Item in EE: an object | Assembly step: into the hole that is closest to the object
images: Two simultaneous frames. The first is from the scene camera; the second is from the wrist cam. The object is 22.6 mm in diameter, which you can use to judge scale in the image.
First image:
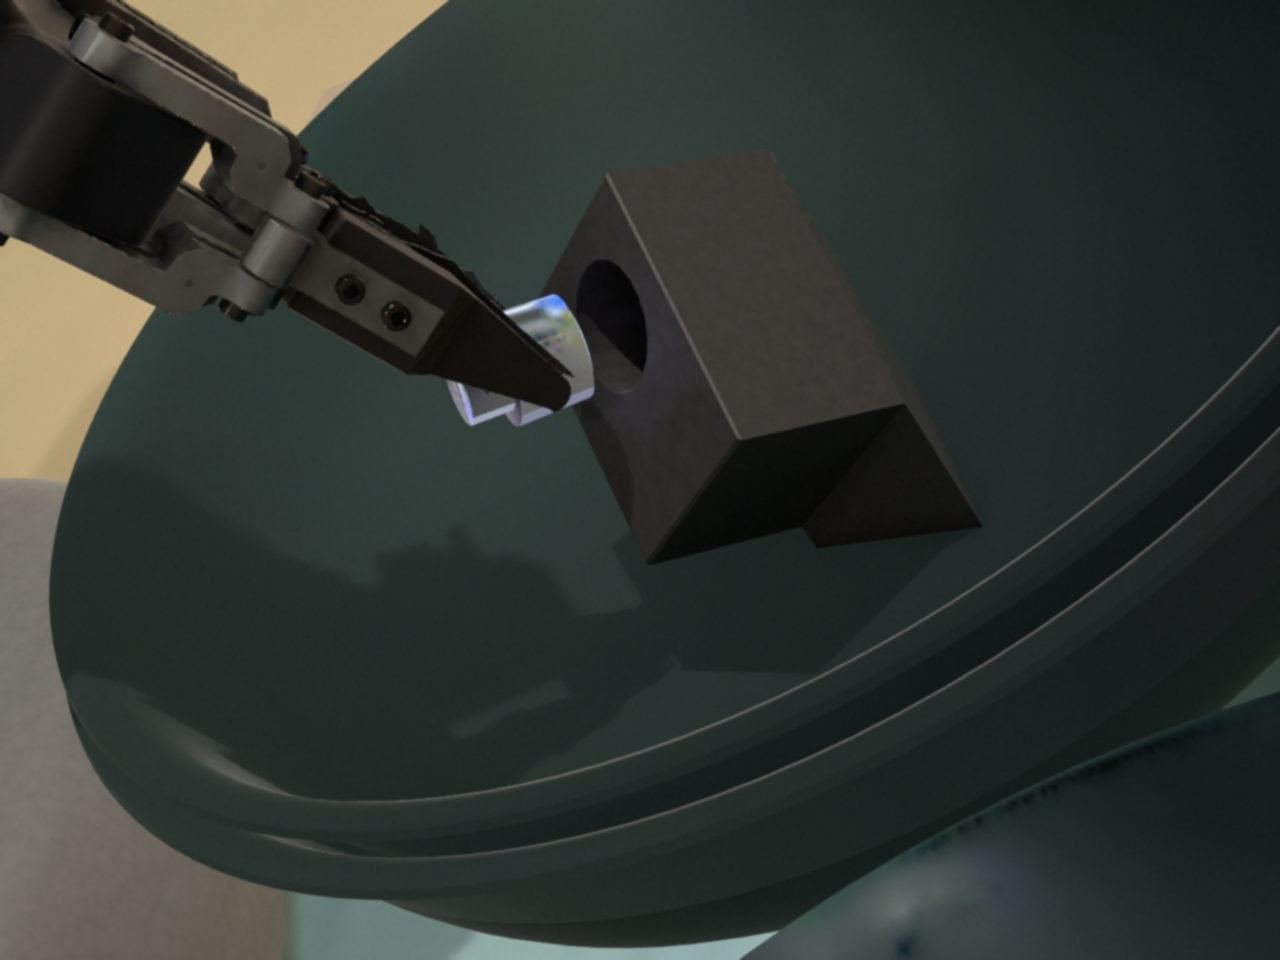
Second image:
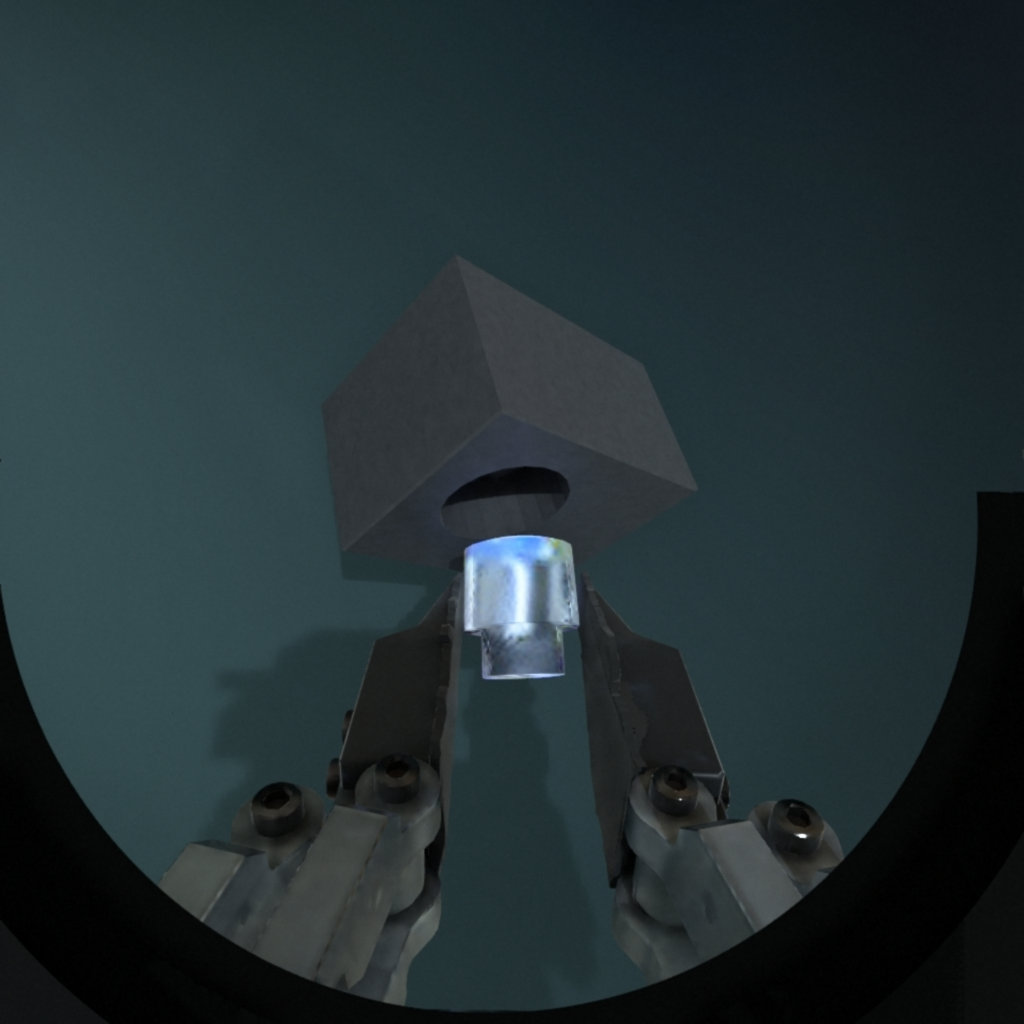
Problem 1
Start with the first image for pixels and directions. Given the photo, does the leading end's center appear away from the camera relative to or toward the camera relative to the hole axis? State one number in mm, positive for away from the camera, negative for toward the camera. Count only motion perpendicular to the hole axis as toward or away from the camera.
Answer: 0
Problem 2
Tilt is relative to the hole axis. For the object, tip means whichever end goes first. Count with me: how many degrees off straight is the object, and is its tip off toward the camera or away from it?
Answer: 14.5 degrees, toward the camera.
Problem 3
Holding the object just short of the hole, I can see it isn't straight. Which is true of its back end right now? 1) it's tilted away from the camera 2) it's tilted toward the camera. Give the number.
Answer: 1
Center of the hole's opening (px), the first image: x=610, y=326
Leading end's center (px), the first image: x=576, y=344
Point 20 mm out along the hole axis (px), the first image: x=525, y=343
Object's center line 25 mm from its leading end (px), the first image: x=461, y=386
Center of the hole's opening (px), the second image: x=505, y=505
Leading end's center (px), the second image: x=517, y=545
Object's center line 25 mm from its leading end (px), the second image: x=523, y=670
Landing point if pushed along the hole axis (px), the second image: x=507, y=510
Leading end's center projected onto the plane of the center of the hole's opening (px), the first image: x=612, y=337
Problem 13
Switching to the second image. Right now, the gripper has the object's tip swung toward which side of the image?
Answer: Right
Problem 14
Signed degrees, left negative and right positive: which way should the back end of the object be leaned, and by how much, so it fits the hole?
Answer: +12.4°
